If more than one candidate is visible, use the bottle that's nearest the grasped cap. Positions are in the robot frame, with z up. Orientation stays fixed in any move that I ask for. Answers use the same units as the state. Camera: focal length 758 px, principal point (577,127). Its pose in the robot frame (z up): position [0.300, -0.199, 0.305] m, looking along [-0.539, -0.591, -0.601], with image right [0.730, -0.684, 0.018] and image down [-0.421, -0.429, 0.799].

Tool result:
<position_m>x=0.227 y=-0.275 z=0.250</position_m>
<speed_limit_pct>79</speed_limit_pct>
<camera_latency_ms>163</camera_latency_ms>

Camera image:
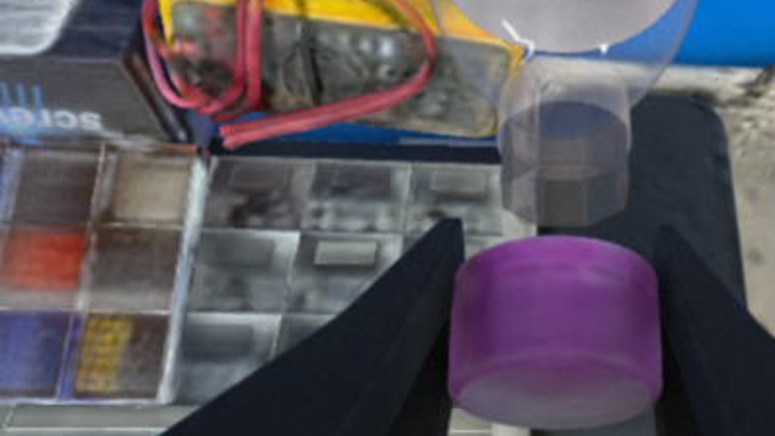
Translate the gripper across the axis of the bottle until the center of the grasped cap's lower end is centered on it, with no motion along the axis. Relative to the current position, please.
x=-0.009 y=-0.011 z=0.000
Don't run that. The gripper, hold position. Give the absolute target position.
x=0.227 y=-0.275 z=0.250
